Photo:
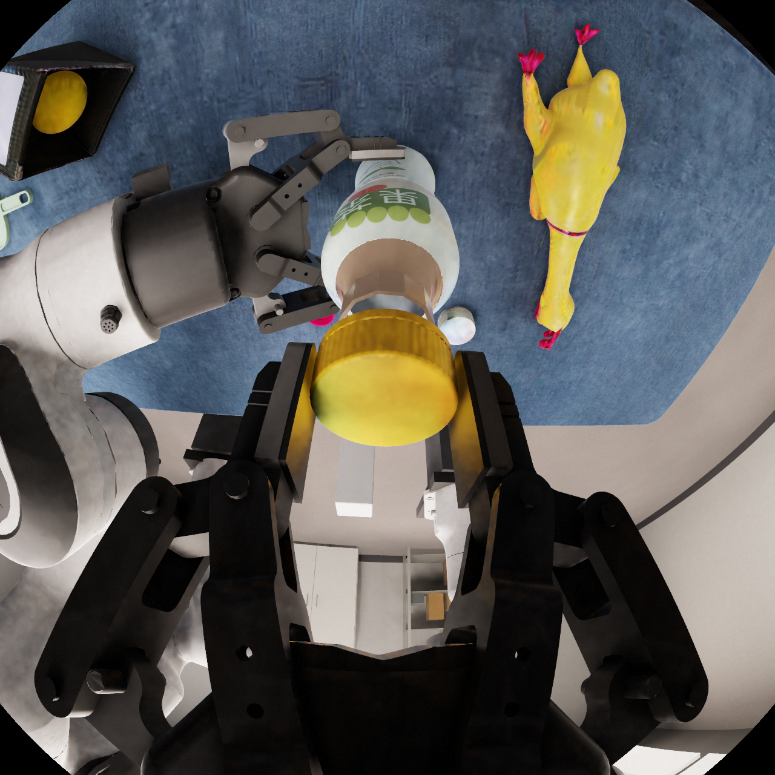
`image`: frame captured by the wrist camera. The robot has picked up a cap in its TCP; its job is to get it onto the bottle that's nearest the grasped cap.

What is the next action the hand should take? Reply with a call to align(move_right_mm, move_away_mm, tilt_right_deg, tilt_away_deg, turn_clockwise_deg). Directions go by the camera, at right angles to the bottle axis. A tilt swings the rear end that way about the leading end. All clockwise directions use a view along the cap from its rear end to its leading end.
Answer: align(0.2, 6.4, 0, 0, 0)
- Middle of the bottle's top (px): [386, 330]
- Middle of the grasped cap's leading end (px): [385, 363]
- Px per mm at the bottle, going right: 2.9
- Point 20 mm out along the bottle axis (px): [385, 371]
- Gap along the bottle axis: 22.7 mm
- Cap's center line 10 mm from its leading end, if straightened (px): [384, 389]
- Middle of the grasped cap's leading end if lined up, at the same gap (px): [385, 378]
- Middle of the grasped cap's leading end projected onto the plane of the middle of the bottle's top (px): [386, 316]
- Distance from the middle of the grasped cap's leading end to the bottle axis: 6.4 mm
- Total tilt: 0°
